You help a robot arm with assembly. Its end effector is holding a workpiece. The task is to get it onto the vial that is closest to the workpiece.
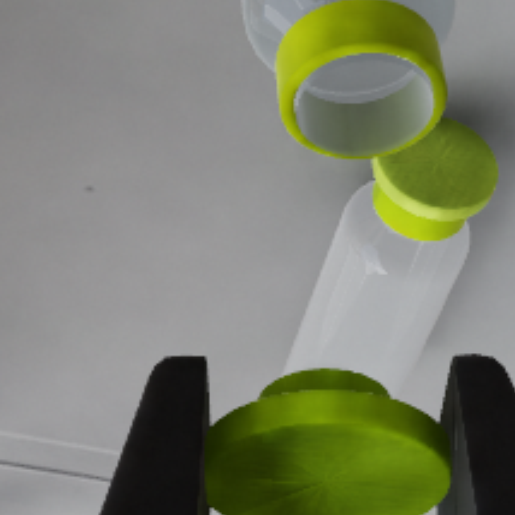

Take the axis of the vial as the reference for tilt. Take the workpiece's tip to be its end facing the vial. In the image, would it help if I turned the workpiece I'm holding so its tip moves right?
No
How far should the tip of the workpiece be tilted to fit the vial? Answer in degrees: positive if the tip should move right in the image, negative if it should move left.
-6°
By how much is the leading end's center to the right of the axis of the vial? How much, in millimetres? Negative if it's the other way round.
-6.1
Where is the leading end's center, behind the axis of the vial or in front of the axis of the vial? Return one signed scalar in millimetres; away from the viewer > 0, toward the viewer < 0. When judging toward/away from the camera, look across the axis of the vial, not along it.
-0.7
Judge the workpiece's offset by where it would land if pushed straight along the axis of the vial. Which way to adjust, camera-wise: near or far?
Far.
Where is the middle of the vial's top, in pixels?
(364, 105)
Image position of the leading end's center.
(324, 400)
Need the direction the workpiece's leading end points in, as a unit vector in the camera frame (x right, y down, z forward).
[-0.05, -0.78, 0.62]
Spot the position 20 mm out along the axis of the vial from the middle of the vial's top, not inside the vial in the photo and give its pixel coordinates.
(395, 297)
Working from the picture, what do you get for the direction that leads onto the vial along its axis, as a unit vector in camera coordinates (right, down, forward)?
[-0.15, -0.73, 0.67]
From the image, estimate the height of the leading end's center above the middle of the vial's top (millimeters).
28.5 mm
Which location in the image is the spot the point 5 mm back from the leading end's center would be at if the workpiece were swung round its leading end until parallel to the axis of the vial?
(331, 462)
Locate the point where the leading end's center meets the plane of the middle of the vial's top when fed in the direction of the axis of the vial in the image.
(291, 109)
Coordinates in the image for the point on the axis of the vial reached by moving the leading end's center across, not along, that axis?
(410, 393)
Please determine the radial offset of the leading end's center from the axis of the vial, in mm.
6.1 mm
